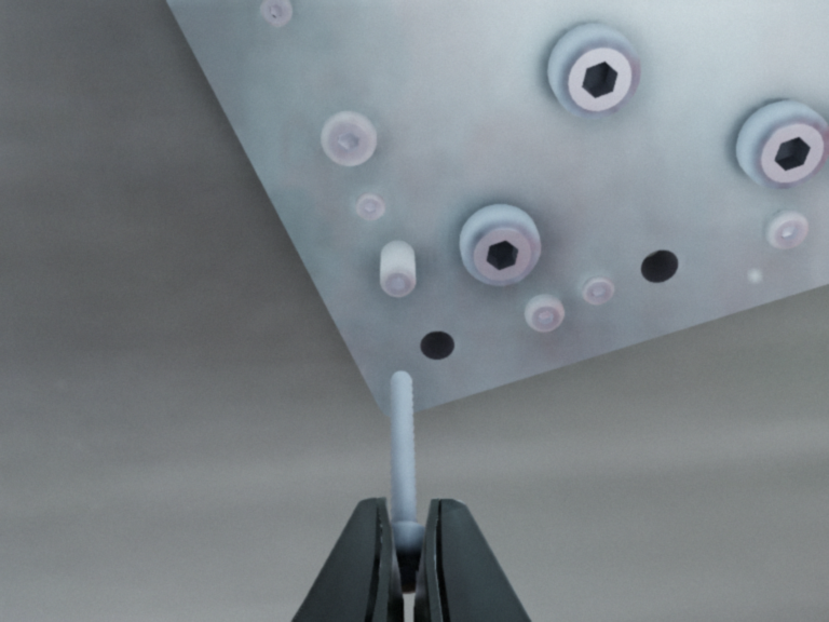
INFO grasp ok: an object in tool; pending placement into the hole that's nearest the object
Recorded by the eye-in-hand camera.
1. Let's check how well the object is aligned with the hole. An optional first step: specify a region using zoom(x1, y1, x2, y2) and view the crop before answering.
zoom(200, 200, 530, 530)
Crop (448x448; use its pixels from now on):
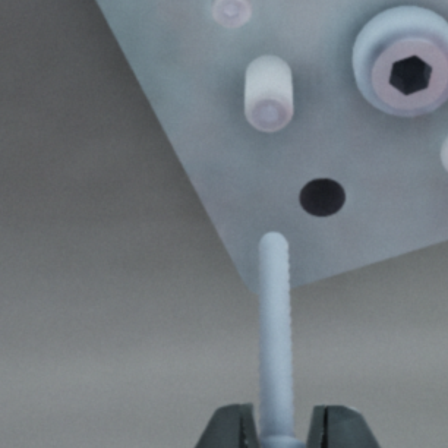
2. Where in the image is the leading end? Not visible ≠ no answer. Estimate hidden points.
(273, 242)
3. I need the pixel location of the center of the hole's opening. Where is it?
(322, 197)
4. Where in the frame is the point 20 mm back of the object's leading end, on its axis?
(275, 357)
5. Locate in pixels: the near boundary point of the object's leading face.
(272, 229)
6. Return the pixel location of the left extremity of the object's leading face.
(258, 242)
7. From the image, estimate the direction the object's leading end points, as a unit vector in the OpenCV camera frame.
[-0.03, -0.51, 0.86]
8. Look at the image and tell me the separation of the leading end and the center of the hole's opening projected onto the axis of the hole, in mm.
14.3 mm
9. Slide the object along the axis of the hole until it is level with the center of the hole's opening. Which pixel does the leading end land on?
(272, 175)
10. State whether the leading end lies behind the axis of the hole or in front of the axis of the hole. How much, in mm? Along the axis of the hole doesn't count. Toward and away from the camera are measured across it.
In front, 3.7 mm
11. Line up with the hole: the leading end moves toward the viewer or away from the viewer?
Away
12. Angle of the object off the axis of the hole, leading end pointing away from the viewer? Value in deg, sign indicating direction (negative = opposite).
1
